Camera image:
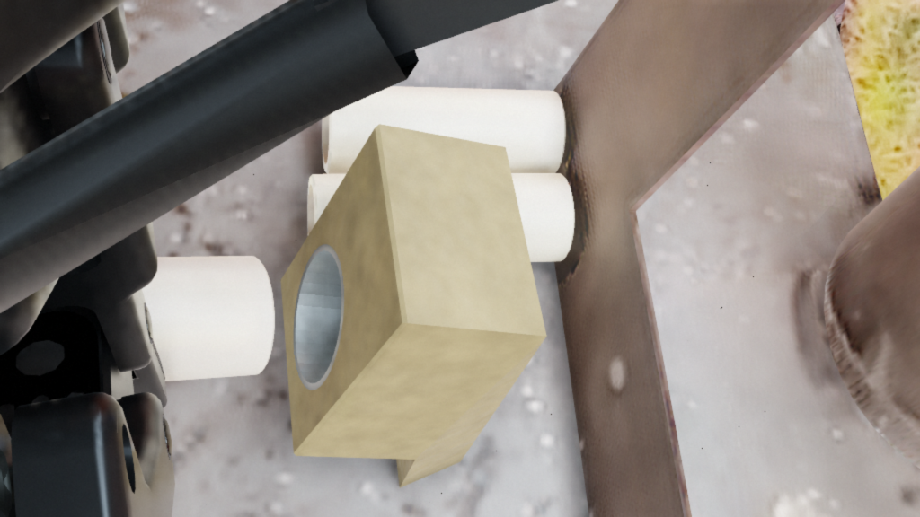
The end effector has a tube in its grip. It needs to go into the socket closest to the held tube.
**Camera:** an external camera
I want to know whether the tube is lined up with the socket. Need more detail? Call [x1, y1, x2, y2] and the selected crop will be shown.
[160, 170, 430, 440]
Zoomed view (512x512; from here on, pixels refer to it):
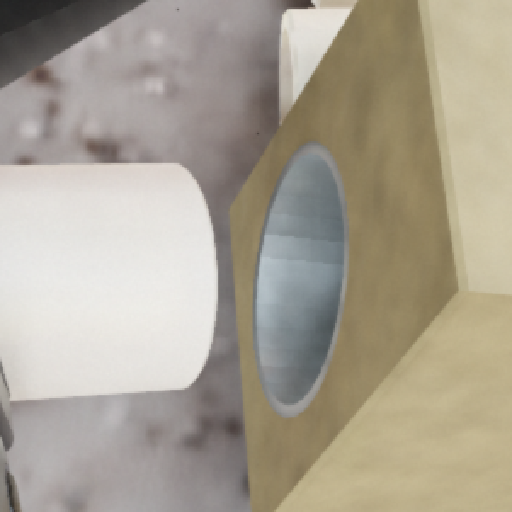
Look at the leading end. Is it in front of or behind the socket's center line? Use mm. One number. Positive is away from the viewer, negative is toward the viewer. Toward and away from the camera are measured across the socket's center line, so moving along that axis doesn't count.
-0.5
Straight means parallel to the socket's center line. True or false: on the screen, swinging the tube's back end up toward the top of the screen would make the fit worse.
False
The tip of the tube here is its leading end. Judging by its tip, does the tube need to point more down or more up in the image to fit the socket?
down
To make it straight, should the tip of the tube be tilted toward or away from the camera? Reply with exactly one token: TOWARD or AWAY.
TOWARD
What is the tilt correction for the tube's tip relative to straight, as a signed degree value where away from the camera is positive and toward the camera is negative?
-2.7°
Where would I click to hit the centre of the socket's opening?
(297, 278)
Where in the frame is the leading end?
(180, 275)
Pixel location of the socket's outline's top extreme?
(310, 153)
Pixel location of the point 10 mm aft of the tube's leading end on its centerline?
(80, 279)
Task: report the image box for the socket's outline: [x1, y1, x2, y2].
[256, 154, 343, 404]
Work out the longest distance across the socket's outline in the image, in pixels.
252
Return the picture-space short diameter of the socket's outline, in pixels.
84
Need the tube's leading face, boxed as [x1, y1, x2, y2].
[145, 163, 219, 387]
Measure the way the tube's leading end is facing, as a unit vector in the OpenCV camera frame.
[0.87, -0.01, 0.49]
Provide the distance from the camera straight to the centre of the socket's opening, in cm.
20.5 cm
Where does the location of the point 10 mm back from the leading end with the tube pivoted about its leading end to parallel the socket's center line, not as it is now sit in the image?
(79, 266)
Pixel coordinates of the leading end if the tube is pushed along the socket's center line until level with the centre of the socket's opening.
(298, 286)
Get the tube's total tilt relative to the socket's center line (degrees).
7.7
